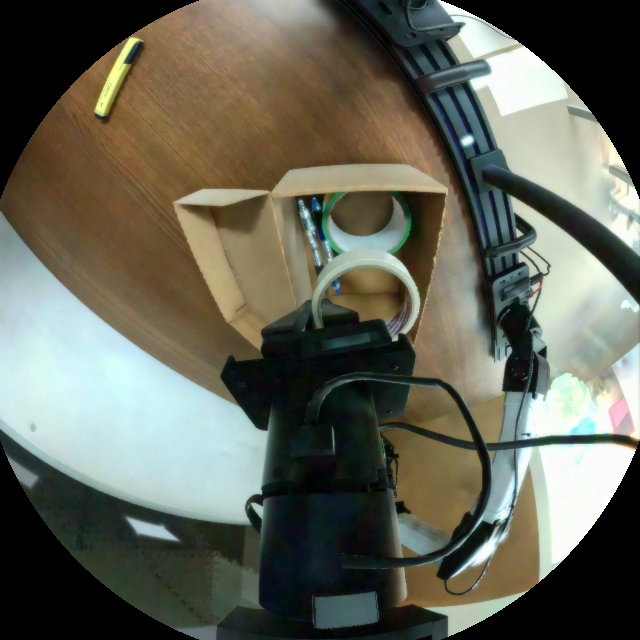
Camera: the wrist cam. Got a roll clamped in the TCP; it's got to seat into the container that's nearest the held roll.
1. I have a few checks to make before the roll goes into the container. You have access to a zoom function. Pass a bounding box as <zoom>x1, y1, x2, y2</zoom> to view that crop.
<zoom>180, 100, 540, 460</zoom>
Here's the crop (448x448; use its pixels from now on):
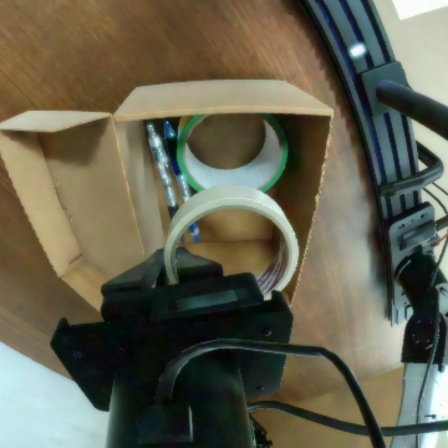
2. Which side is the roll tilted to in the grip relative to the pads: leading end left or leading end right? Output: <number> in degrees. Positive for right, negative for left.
5
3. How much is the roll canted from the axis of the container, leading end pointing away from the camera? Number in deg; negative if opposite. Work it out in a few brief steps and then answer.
If it were straight, the roll would be seen about 41° from end-on
It's seen about 31° from end-on
Its tail end leans 41 - 31 = 10° towards the camera, so its leading end points away from the camera
=> 10
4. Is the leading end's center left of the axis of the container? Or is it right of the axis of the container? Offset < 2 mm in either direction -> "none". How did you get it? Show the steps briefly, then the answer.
Leading end at (229, 243), container at (227, 233)
Gap along the axis ≈ 8.9 mm
Pushed straight in, it lands at (228, 235)
Its miss has a component of 0.3 px right
Scale that way ≈ 1.33 px/mm
Offset = 0.3 / 1.33 = 0.2 mm
=> none
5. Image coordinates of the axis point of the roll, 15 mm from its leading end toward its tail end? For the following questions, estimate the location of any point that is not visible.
(231, 254)
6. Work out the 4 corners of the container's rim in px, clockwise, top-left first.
(113, 123), (329, 114), (290, 303), (159, 310)
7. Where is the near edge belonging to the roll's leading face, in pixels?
(219, 185)
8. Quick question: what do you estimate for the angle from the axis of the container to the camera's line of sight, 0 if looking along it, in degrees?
39°
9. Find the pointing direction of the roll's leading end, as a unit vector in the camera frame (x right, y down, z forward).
[0.07, -0.60, 0.80]
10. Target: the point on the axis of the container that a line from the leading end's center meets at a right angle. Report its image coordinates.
(228, 241)
